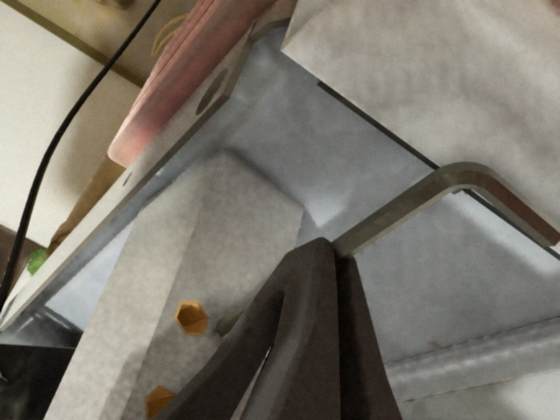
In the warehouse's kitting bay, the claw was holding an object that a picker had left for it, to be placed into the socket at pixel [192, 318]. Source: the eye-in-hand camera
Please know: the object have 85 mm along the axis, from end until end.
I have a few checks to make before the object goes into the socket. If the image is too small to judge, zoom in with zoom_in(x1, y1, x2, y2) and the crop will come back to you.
zoom_in(140, 250, 290, 400)
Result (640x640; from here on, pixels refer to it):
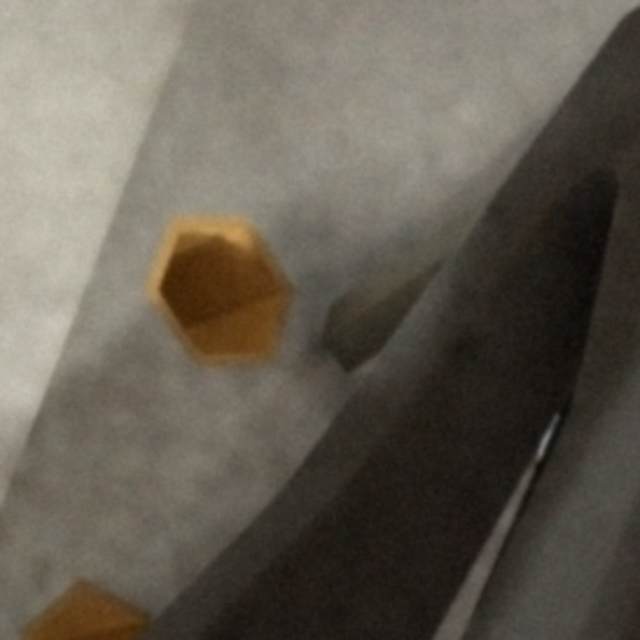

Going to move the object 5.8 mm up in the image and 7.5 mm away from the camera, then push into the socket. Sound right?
No. That move goes the wrong way. Swing the object's tail end 9 deg down in the image and 6 deg toward the camera, pivoting on its leading end. Move the object 5.8 mm up in the image and 7.5 mm toward the camera. Then guide it straight in.
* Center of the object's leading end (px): (354, 339)
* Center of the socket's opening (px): (222, 290)
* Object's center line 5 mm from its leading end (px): (401, 309)
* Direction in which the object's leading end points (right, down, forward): [-0.64, 0.50, 0.58]
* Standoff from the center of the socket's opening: 1.1 mm
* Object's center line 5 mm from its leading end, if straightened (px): (400, 323)
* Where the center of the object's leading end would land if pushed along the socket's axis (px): (343, 343)
